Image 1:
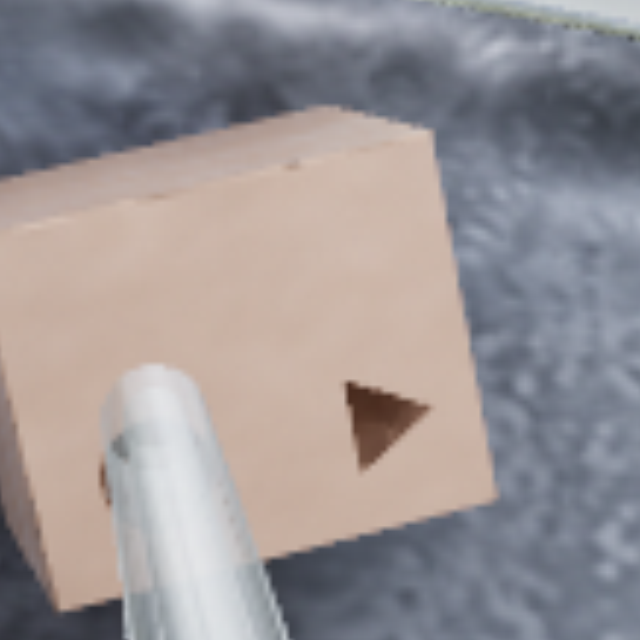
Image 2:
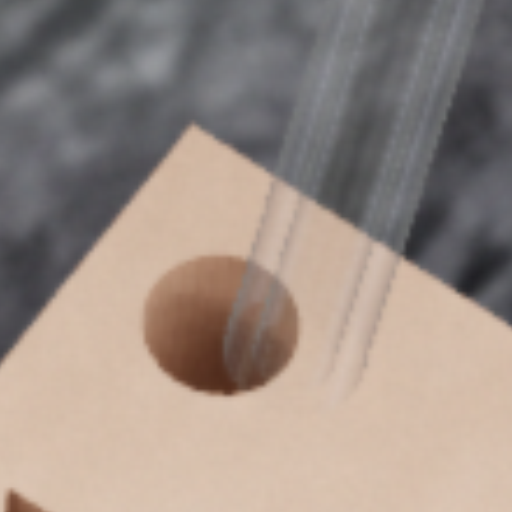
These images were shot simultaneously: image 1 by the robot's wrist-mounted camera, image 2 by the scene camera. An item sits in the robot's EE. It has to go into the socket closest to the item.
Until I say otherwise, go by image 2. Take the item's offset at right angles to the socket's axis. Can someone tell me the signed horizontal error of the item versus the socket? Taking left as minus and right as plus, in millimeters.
+5.5 mm
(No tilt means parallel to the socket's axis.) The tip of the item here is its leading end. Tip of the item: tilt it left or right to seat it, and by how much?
Right by 4.4°
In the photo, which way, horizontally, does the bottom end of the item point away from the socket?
Left
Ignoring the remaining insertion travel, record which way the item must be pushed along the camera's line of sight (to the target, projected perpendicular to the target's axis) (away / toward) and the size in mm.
Away, 3.1 mm
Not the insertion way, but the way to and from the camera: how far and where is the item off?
3.1 mm too close to the camera
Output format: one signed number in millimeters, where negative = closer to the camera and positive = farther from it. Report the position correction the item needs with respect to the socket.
3.1
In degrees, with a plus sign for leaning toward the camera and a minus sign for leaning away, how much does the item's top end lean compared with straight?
-6.3°
